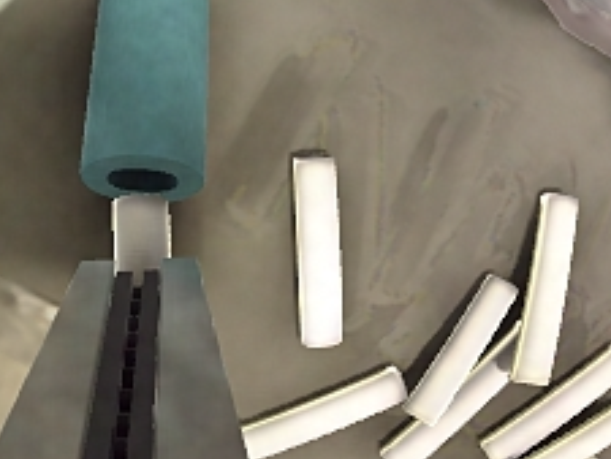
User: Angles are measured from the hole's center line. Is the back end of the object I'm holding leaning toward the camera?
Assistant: No.

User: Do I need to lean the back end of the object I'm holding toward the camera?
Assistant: Yes.

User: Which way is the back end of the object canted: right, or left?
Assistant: It's canted right.

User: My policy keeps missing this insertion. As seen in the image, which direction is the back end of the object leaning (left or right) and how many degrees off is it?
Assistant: Right, 6 degrees
